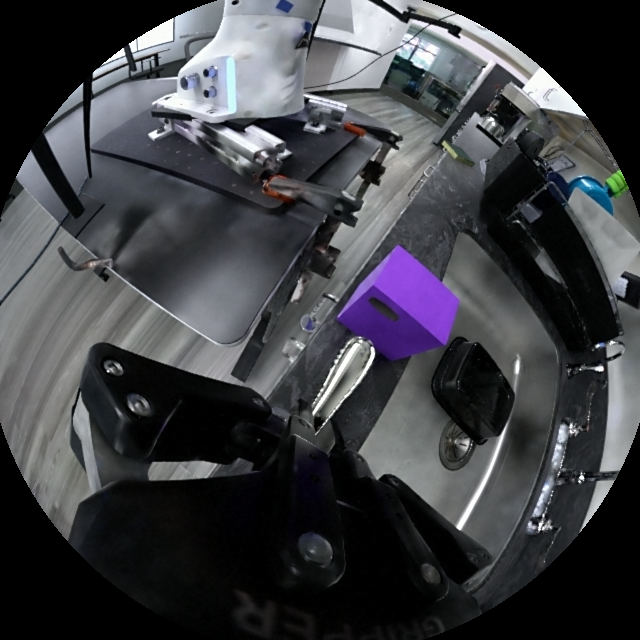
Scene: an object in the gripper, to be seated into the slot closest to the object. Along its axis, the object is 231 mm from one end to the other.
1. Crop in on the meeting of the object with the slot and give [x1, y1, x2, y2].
[270, 250, 450, 430]
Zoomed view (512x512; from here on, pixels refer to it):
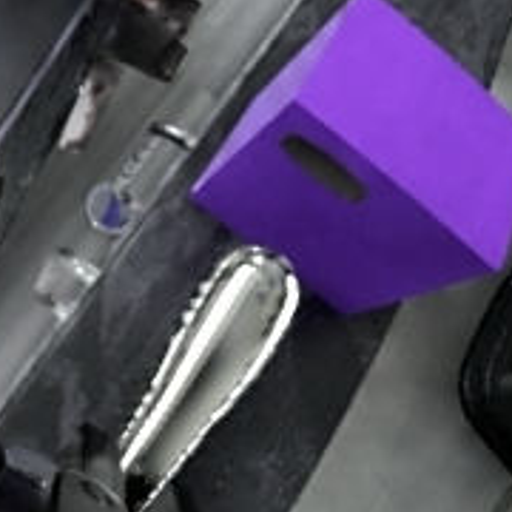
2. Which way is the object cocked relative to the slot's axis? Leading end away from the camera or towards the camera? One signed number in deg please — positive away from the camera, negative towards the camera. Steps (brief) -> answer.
If it were straight, the object would be seen about 65° from end-on
It's seen about 69° from end-on
Its tail end leans 69 - 65 = 4° away from the camera, so its leading end points towards the camera
Answer: -4
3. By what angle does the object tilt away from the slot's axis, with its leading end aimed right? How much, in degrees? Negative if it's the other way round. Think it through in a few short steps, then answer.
Leading end at [275, 255]
30 mm back along its center line: [198, 375]
If it were straight, that would be at [202, 375]
The difference has a component of 4.1 px left
At about 5.08 px/mm, that's 4.1 / 5.08 = 0.8 mm
Its tail end leans asin(0.8 / 30) = 2° that way, so its leading end points right
Answer: 2
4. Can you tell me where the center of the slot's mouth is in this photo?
[324, 168]
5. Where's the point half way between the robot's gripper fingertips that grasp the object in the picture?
[109, 495]
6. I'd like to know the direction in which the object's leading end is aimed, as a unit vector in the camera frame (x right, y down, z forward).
[0.56, -0.76, 0.32]
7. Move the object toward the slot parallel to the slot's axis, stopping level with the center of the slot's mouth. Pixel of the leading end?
[325, 168]
